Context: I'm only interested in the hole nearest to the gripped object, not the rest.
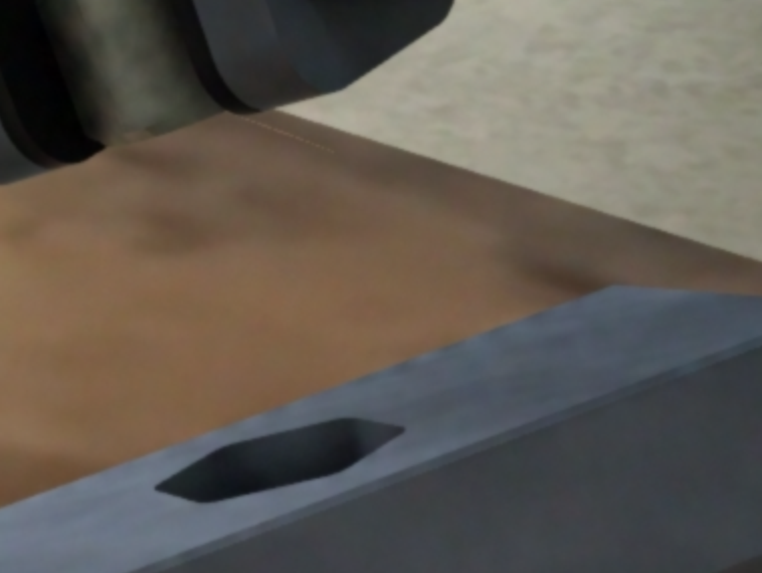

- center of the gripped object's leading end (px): [207, 102]
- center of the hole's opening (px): [278, 459]
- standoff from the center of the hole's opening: 0.0243 m
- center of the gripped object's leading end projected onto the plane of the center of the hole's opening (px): [290, 451]
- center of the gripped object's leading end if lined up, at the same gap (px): [194, 108]

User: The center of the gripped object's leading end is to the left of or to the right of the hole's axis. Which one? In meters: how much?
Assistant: right, 0.0010 m

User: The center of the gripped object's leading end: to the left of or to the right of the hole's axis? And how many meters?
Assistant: right, 0.0010 m

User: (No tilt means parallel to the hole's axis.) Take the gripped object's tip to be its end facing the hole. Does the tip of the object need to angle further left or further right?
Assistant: Further left

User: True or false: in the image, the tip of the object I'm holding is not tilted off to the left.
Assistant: True

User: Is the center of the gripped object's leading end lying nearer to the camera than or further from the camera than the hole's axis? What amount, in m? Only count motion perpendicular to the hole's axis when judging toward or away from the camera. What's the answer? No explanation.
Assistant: further, 0.0013 m

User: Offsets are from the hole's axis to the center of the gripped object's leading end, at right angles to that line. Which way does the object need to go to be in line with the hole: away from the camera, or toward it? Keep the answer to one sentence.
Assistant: It needs to go toward the camera.
